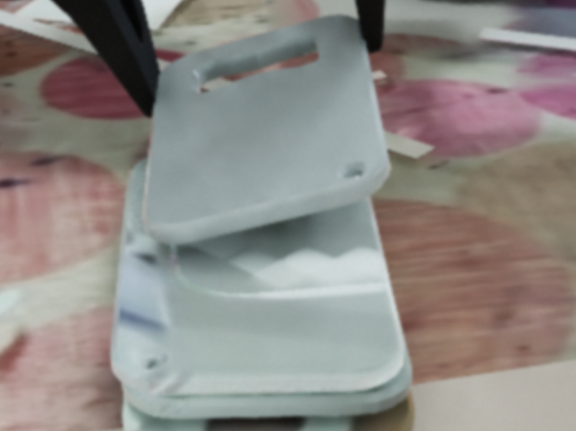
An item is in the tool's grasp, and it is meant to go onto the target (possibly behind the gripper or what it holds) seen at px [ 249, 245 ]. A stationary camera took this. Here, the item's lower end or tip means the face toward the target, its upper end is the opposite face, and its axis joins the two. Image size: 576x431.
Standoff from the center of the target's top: 9 mm
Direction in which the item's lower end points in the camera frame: [0.31, 0.72, 0.62]
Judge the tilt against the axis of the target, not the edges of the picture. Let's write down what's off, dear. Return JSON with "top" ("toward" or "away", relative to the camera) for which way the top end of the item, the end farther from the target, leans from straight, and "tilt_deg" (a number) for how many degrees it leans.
{"top": "toward", "tilt_deg": 2}
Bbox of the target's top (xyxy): [112, 143, 405, 378]
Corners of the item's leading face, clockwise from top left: [161, 79], [361, 23], [396, 196], [144, 256]
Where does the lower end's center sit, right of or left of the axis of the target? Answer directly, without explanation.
Right
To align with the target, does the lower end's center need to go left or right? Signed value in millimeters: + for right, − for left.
-2
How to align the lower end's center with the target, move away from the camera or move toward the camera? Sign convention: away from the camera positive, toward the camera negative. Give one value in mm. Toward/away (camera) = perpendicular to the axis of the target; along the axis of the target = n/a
-30
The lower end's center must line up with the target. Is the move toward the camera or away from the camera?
Toward
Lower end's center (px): [262, 129]
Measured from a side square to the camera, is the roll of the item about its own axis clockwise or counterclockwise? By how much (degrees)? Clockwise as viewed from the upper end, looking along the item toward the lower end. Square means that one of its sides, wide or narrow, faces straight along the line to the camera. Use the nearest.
Clockwise, 5°
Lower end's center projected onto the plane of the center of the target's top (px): [262, 170]
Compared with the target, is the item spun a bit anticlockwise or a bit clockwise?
clockwise
